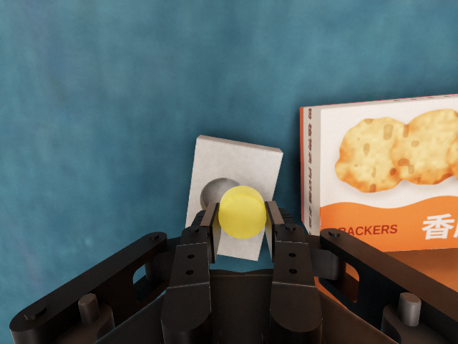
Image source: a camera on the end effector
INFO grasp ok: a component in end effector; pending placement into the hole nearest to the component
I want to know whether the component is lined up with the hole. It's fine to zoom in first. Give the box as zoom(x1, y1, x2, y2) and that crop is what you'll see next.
zoom(160, 130, 330, 300)
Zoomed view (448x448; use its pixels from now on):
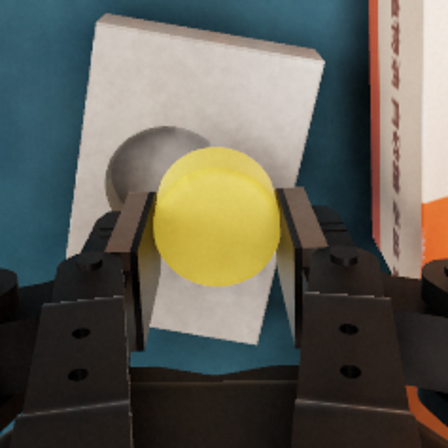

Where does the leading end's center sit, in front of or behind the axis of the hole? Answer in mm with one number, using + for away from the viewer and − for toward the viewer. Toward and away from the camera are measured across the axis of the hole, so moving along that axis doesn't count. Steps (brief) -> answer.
Leading end at (215, 203), hole at (167, 186)
Gap along the axis ≈ 11.6 mm
Pushed straight in, it lands at (215, 185)
Its miss has a component of 4.0 px toward the viewer
Scale that way ≈ 3.27 px/mm
Offset = 4.0 / 3.27 = 1.2 mm
Answer: -1.2

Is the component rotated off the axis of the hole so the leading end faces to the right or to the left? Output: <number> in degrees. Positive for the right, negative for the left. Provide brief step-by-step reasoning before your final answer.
Leading end at (215, 203)
10 mm back along its center line: (216, 218)
If it were straight, that would be at (216, 220)
The difference has a component of 0.1 px to the left
At about 4.05 px/mm, that's 0.1 / 4.05 = 0.0 mm
Its back end leans asin(0.0 / 10) = 0° that way
Answer: 0

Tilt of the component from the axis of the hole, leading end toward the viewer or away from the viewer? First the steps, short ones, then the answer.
If it were straight, the component would be seen about 25° from end-on
It's seen about 22° from end-on
Its back end leans 25 - 22 = 3° toward the viewer, so its leading end points away from the viewer
Answer: away

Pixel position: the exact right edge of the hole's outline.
(231, 190)

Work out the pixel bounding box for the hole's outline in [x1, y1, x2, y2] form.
[104, 126, 230, 242]

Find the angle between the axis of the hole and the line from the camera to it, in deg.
24 deg

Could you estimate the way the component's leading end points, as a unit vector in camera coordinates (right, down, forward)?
[0.04, -0.23, 0.97]

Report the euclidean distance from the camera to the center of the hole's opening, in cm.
17.7 cm
